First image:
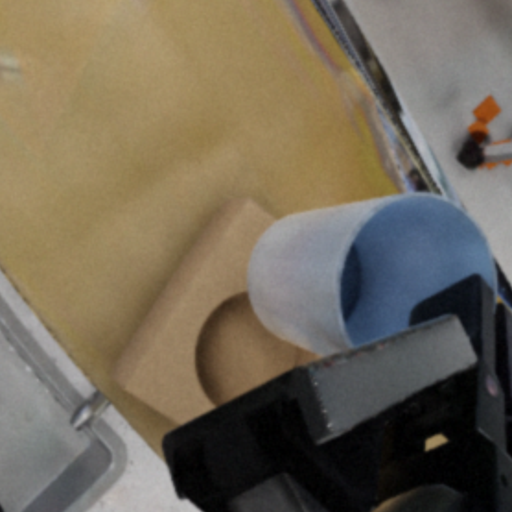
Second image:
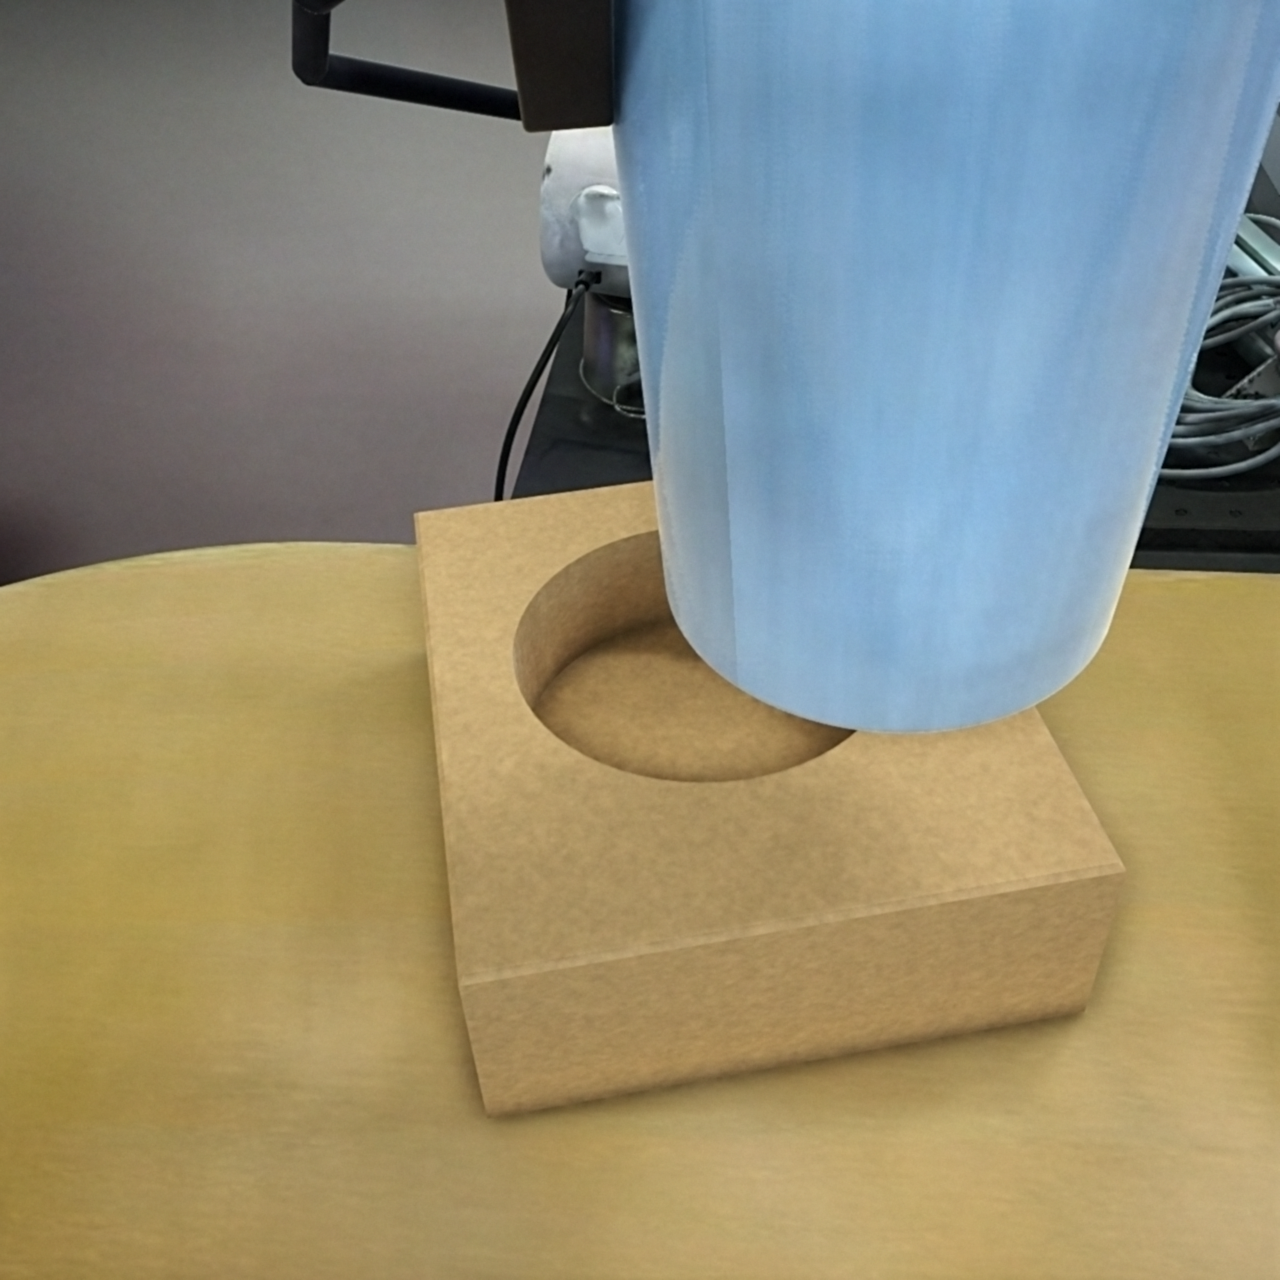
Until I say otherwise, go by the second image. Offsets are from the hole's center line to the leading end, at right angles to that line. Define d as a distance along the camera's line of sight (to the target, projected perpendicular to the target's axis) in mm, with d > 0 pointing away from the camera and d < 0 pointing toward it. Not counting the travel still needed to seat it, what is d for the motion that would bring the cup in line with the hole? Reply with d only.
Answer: 22.3
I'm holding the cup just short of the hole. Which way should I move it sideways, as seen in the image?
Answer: Left.
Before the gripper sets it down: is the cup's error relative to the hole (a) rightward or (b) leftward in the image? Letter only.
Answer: a
